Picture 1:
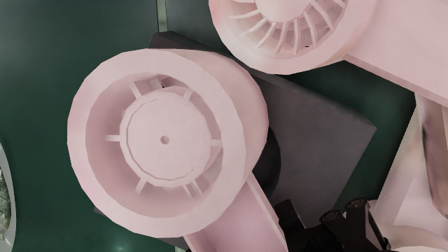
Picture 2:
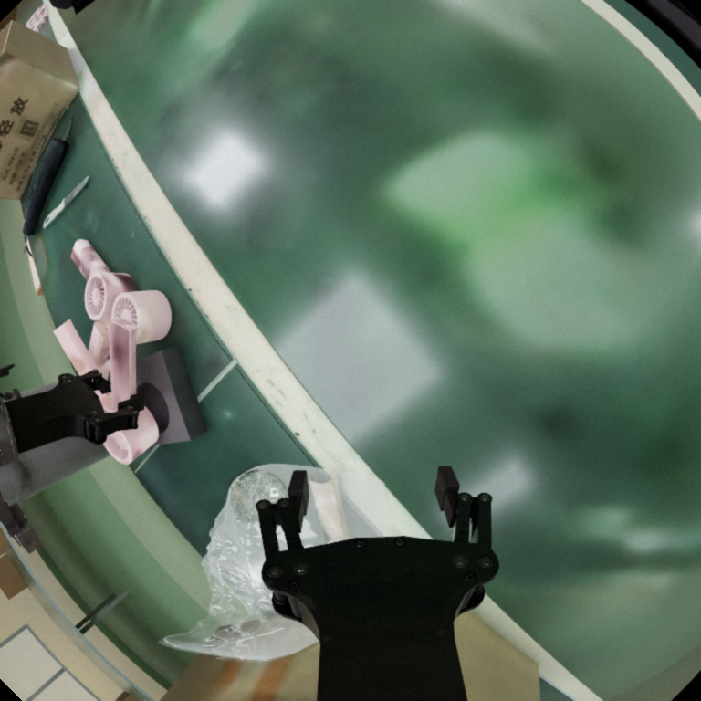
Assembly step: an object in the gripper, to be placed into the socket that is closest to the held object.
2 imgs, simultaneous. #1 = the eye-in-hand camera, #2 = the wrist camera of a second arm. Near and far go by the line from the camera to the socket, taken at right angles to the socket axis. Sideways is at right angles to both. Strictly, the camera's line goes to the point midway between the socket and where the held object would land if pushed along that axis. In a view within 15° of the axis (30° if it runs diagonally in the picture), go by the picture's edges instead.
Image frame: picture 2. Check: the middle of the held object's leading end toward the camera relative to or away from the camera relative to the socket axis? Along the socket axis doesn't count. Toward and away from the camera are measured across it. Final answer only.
Away

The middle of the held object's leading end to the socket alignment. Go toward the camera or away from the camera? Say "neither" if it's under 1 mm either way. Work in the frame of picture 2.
Toward

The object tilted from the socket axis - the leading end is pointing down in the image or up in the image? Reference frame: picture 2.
Up

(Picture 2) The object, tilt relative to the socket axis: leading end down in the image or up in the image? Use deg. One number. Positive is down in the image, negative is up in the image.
-9
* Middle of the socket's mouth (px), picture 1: [212, 162]
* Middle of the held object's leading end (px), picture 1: [199, 121]
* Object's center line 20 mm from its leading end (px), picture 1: [182, 130]
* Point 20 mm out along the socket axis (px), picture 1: [205, 179]
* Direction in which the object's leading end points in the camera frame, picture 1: [0.26, -0.18, 0.95]
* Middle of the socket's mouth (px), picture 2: [150, 408]
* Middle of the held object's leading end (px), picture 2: [140, 422]
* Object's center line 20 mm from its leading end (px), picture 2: [130, 429]
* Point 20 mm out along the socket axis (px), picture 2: [139, 413]
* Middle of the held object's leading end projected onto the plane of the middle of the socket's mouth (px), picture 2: [145, 419]
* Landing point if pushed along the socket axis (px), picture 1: [202, 116]
